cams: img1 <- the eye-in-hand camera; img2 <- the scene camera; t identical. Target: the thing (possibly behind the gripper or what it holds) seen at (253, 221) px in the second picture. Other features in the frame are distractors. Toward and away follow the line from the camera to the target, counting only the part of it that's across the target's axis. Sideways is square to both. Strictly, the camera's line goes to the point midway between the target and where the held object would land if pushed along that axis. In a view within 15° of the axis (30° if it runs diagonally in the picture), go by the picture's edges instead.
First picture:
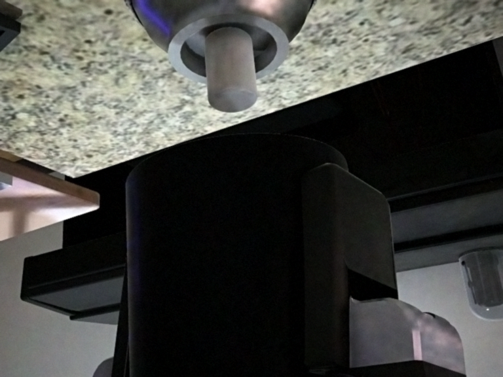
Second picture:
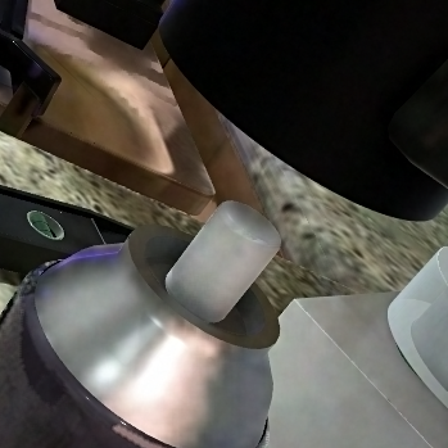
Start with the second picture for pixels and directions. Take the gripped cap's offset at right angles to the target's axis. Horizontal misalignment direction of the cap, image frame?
left

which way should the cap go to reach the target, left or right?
right
